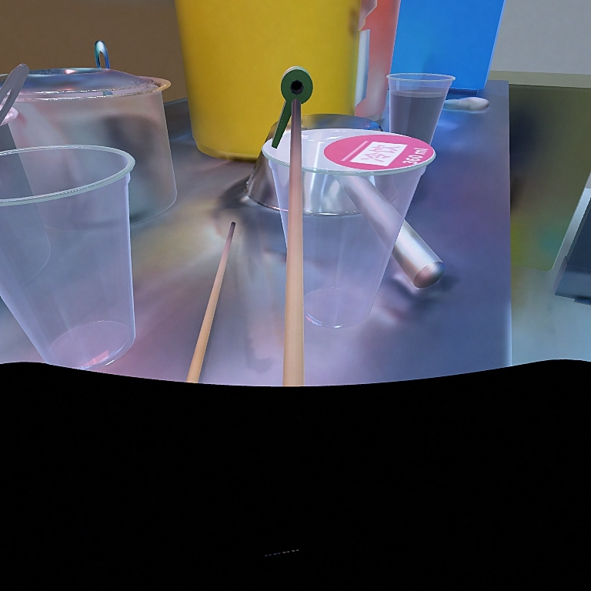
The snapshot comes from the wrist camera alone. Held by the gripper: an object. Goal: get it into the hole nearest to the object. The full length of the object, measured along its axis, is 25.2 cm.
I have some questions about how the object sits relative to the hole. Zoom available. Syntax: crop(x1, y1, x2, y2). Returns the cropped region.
crop(250, 50, 350, 150)
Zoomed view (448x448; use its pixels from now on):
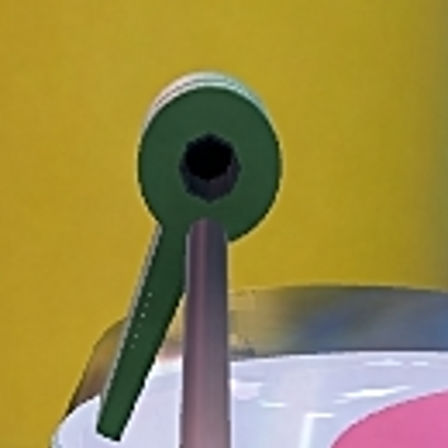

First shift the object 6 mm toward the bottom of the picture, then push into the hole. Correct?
Not yet. That move goes the wrong way. Swing the object's back end 20° toward the top of the picture, pivoting on its leading end. Shift the object 6 mm toward the top of the picture. Then push it straight in.
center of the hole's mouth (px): (209, 168)
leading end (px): (207, 237)
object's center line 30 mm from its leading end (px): (205, 385)
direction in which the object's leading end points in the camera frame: [0.01, -0.80, 0.60]
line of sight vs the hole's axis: 7°
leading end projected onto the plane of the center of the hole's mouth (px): (205, 218)
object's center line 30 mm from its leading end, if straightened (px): (211, 285)
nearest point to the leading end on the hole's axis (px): (211, 184)
